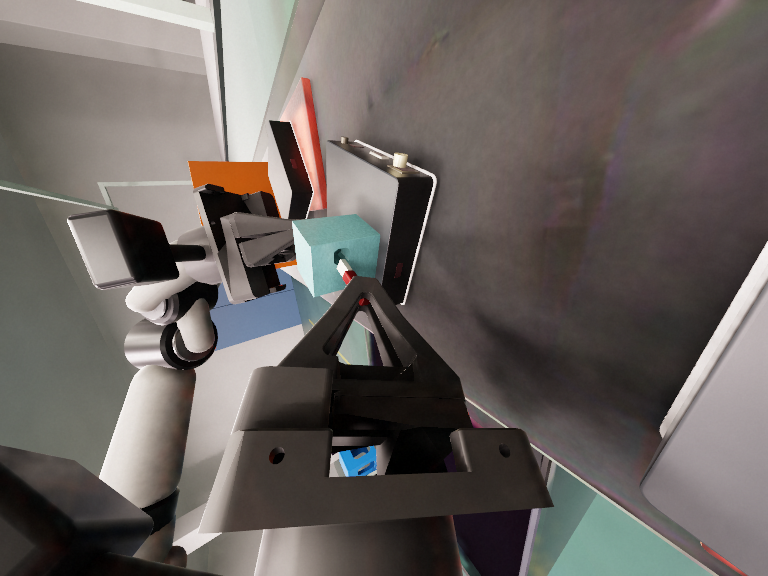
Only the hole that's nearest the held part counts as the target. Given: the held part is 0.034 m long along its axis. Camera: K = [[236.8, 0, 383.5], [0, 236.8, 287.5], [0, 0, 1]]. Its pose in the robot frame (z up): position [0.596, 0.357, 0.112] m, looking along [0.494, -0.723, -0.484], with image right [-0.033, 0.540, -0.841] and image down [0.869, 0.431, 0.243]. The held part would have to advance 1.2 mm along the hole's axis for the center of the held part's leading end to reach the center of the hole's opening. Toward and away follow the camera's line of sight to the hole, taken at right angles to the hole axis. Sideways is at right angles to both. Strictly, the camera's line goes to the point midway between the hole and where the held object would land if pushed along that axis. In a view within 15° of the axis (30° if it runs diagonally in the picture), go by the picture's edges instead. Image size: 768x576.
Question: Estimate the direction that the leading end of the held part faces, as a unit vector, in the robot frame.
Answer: [-0.34, -0.94, 0.04]
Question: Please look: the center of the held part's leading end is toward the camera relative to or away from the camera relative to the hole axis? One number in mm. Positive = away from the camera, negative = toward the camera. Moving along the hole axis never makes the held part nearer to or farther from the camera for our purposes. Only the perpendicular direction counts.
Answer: 3
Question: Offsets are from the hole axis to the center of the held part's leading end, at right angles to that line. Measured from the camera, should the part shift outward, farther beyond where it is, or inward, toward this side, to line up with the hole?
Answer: Inward
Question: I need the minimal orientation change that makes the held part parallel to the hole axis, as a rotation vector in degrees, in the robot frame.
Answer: [2, 0, 10]
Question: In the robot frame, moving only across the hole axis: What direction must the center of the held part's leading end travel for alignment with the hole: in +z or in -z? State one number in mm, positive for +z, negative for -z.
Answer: -1
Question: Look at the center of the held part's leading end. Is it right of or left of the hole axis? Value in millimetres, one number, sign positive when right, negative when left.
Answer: -3
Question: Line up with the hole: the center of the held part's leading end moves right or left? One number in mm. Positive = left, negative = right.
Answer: -3
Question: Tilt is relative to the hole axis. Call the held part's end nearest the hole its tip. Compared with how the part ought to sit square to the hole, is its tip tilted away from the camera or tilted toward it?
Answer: Toward it
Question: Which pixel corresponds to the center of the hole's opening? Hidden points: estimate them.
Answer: (341, 256)
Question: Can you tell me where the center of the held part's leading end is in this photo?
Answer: (340, 263)
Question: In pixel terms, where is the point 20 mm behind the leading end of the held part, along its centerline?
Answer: (355, 285)
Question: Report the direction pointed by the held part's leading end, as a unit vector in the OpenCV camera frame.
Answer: [-0.53, -0.69, 0.49]
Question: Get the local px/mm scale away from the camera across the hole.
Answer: 1.2
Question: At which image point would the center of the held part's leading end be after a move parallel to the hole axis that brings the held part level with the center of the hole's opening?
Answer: (339, 262)
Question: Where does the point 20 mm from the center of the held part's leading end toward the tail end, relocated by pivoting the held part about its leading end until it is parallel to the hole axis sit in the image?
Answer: (354, 281)
